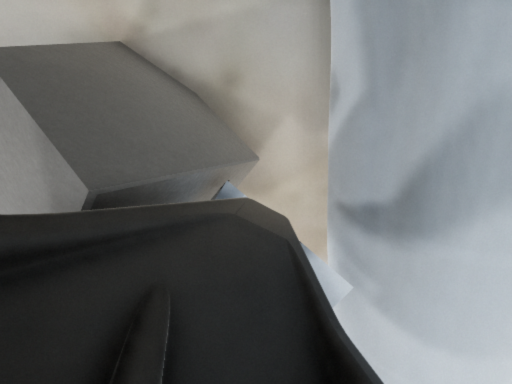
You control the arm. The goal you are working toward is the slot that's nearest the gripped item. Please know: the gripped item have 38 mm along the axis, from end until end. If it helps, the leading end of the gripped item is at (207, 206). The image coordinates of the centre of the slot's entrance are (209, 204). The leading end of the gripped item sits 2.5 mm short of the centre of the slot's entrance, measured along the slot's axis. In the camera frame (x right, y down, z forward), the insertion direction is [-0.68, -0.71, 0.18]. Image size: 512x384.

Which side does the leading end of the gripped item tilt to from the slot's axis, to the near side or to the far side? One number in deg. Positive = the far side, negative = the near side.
-5
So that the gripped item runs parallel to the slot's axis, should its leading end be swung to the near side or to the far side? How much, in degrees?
5° to the far side
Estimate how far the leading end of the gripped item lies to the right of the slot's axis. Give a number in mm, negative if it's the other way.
-0.8
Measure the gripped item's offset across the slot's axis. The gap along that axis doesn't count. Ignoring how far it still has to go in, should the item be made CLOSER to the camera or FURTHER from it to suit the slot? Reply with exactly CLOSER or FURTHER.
FURTHER
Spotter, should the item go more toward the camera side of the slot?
No
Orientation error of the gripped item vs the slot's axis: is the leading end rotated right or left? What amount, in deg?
5° left
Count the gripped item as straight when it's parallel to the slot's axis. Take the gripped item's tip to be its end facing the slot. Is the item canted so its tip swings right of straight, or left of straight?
Left
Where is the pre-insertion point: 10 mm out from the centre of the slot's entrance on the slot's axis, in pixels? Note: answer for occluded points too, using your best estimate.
(232, 230)
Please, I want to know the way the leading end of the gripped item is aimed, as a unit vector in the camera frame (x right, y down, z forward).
[-0.73, -0.67, 0.08]
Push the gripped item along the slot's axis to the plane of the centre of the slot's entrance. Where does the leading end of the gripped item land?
(200, 199)
